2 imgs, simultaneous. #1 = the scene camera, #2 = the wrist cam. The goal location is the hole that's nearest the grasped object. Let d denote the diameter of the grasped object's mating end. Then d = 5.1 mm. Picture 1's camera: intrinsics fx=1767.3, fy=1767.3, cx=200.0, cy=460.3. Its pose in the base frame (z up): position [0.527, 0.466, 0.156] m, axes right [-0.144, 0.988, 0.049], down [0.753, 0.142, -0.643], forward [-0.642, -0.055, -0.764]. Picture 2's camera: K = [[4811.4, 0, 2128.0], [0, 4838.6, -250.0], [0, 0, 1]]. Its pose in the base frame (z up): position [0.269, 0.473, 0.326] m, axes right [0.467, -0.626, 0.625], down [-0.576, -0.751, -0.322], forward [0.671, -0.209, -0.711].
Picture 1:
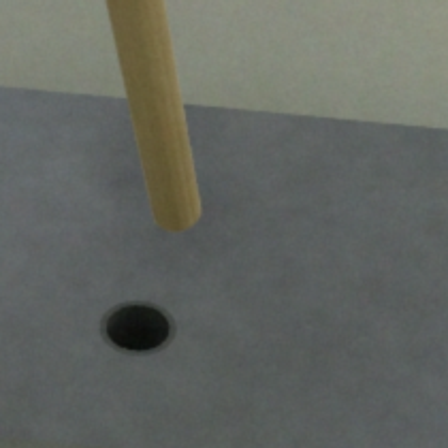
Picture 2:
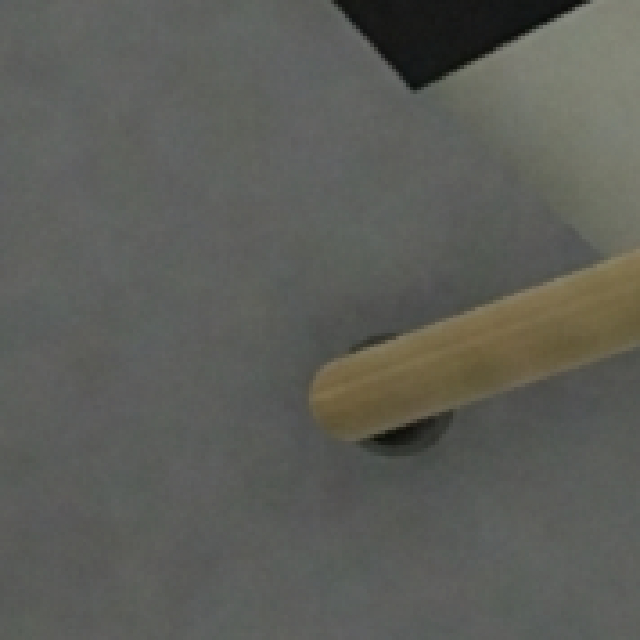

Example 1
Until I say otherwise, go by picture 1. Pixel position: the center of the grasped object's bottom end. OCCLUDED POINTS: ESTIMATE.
(177, 217)
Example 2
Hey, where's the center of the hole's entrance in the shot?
(137, 327)
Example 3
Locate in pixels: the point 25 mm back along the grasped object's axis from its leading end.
(140, 30)
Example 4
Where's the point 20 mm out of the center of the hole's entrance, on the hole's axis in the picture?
(142, 179)
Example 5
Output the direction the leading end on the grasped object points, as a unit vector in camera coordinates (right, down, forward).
[0.12, 0.56, 0.82]
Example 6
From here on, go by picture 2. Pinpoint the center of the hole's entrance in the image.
(394, 395)
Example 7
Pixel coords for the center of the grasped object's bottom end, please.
(341, 402)
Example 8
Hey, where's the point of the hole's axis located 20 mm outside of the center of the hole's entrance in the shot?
(515, 319)
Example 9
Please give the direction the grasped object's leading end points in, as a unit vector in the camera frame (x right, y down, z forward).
[-0.77, 0.27, 0.58]
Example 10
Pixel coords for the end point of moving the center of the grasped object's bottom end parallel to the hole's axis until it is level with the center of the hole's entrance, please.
(285, 437)
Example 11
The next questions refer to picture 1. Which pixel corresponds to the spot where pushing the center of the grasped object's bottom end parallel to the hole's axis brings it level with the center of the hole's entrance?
(174, 285)
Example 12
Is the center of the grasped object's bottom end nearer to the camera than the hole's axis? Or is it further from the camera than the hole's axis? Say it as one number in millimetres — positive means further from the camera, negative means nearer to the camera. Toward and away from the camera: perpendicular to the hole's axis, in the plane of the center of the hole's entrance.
+6.5
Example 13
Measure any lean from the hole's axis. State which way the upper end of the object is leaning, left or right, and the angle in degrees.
Left, 10 degrees
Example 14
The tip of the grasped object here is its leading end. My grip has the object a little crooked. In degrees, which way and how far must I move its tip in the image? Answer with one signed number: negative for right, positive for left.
10°
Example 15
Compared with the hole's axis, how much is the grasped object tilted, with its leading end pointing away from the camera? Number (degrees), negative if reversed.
+6
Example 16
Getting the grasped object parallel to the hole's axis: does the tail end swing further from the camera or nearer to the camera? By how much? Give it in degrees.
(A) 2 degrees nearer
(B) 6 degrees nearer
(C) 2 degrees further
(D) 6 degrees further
D
